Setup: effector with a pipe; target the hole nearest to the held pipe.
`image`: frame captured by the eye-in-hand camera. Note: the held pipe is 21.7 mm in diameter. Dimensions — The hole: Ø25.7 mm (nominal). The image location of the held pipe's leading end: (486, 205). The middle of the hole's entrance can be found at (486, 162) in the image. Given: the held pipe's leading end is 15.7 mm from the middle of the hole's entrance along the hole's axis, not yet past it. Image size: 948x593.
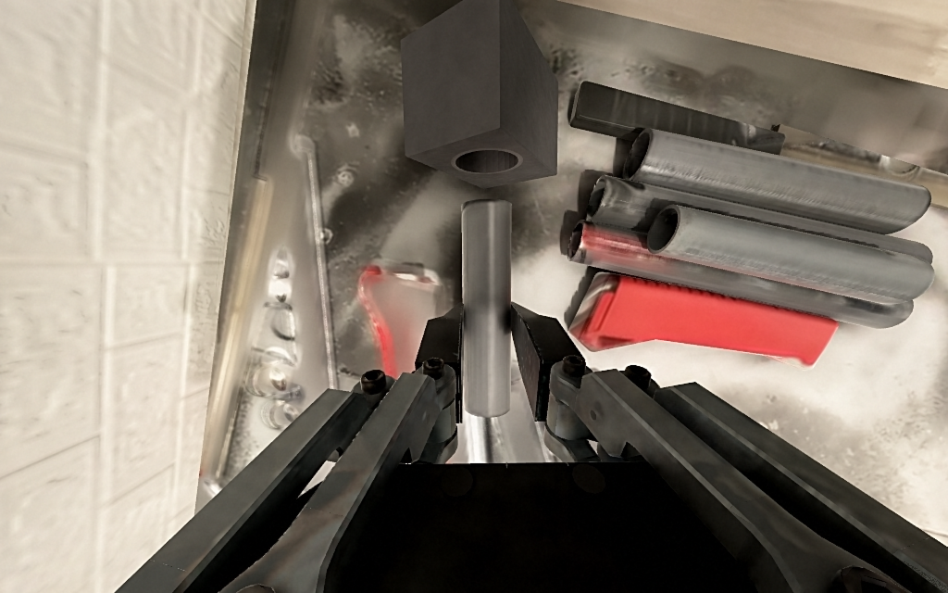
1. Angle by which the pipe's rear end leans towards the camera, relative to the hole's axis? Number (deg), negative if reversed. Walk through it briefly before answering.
If it were straight, the pipe would be seen about 79° from end-on
It's seen about 77° from end-on
Its rear end leans 79 - 77 = 2° closer to the camera, so its leading end points farther from the camera
Answer: 2
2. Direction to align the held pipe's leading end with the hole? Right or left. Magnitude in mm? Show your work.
Leading end at (486, 205), hole at (486, 162)
Gap along the axis ≈ 15.7 mm
Pushed straight in, it lands at (486, 167)
Its miss has a component of 0.7 px left
Scale that way ≈ 2.38 px/mm
Offset = 0.7 / 2.38 = 0.3 mm
Answer: right, 0.3 mm
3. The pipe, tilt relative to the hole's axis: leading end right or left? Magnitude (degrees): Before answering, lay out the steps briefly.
Leading end at (486, 205)
50 mm back along its center line: (486, 318)
If it were straight, that would be at (487, 317)
The difference has a component of 0.8 px left
At about 2.2 px/mm, that's 0.8 / 2.2 = 0.4 mm
Its rear end leans asin(0.4 / 50) = 0° that way
Answer: 0°
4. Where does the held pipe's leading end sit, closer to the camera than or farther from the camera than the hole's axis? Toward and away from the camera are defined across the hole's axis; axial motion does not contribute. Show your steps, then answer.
Leading end at (486, 205), hole at (486, 162)
Gap along the axis ≈ 15.7 mm
Pushed straight in, it lands at (486, 167)
Its miss has a component of 5.2 px farther from the camera
Scale that way ≈ 0.83 px/mm
Offset = 5.2 / 0.83 = 6.3 mm
Answer: farther
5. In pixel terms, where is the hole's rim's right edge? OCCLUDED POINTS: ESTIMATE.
(518, 161)
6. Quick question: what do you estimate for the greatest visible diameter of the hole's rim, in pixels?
63 px
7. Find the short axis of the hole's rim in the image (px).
23 px
